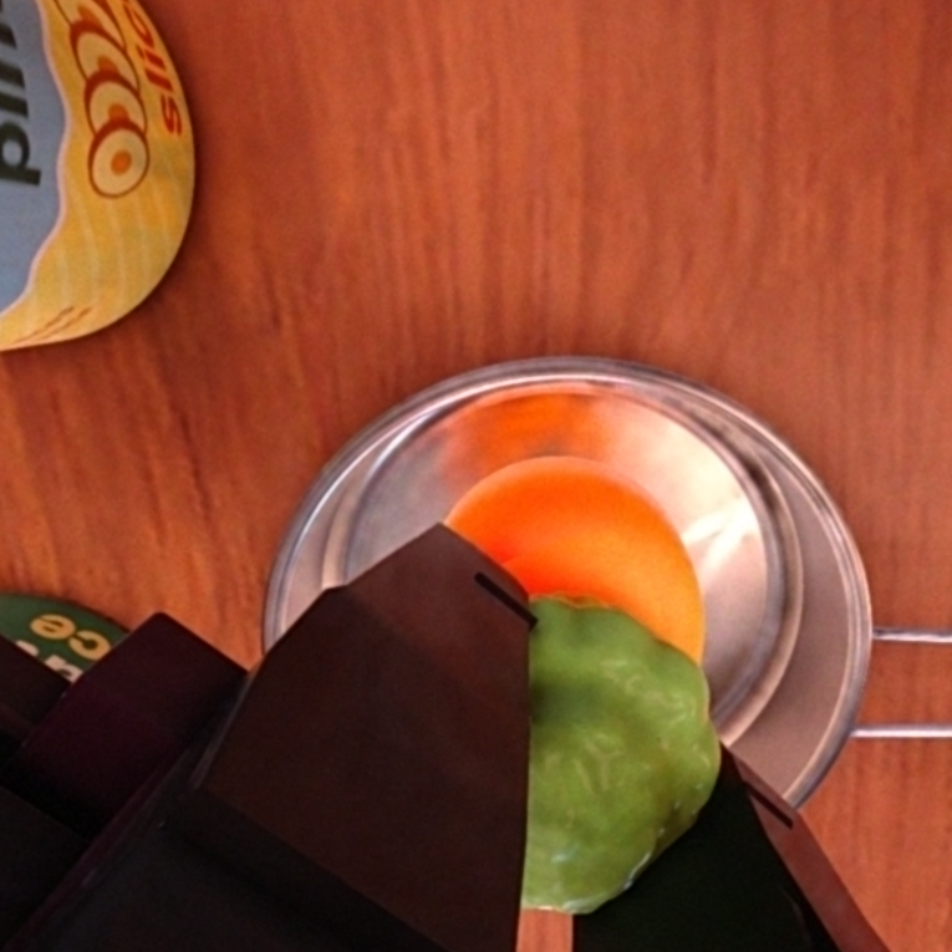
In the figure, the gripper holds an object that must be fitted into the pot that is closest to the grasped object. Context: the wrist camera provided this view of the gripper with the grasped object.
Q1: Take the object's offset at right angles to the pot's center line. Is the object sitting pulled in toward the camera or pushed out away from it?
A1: Pulled in toward the camera, 17.4 mm.
